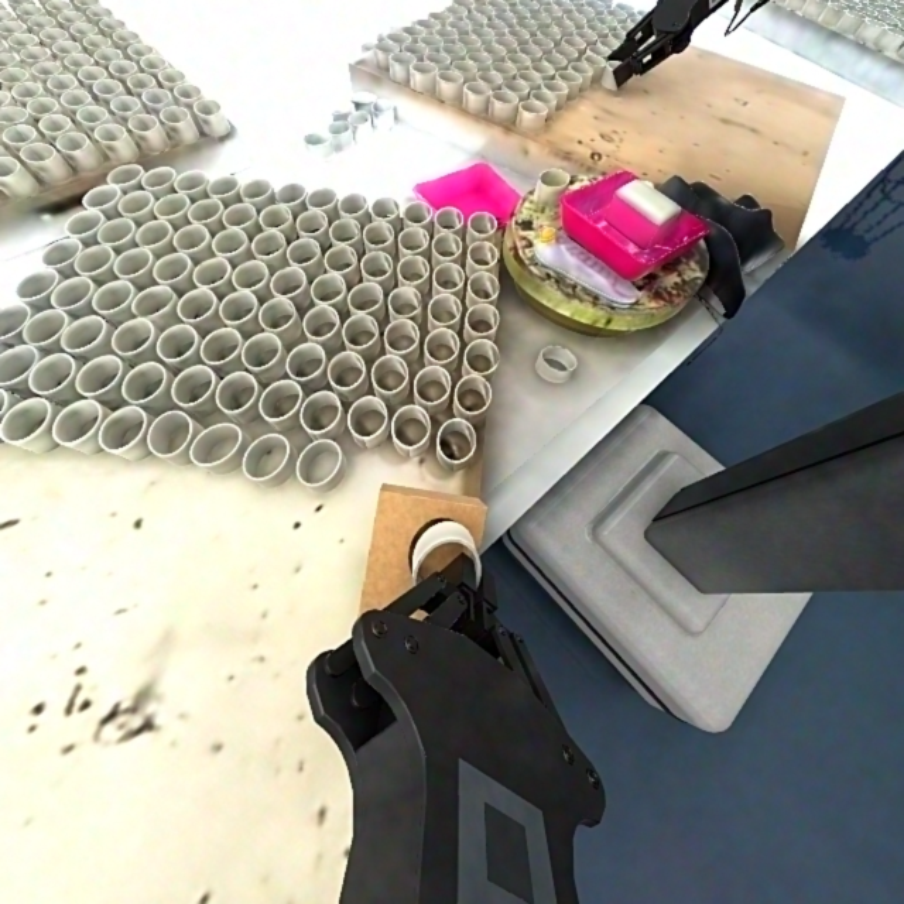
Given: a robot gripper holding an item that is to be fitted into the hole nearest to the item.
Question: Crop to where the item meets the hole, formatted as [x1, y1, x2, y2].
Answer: [340, 480, 490, 630]
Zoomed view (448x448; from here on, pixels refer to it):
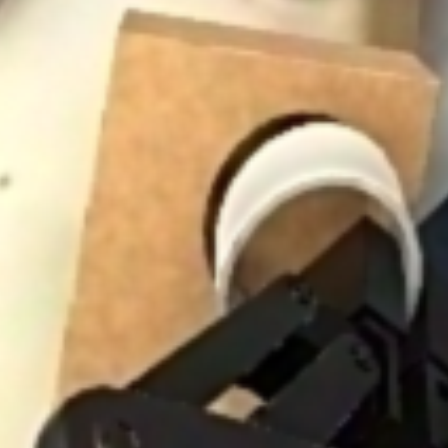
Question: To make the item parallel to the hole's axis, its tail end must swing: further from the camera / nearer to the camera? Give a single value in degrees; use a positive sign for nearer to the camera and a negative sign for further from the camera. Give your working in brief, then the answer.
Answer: If it were straight, the item would be seen about 21° from end-on
It's seen about 28° from end-on
Its tail end leans 28 - 21 = 7° further from the camera, so its leading end points nearer to the camera
=> 7
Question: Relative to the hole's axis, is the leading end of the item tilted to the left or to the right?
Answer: right
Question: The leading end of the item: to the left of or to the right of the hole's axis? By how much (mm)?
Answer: right, 2.0 mm
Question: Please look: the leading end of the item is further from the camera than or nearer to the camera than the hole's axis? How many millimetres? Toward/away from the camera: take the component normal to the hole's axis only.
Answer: nearer, 2.2 mm
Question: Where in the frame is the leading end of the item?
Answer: (308, 227)
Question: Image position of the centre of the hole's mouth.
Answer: (292, 217)
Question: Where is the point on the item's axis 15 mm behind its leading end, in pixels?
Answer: (317, 280)
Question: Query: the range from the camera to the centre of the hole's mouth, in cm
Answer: 18.1 cm
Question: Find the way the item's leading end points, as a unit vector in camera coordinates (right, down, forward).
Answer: [-0.10, -0.20, 0.97]
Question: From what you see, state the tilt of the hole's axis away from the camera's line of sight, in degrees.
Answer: 20°
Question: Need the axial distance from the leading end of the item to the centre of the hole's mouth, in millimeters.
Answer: 12.4 mm
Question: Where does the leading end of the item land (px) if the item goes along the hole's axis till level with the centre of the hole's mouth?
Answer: (300, 201)
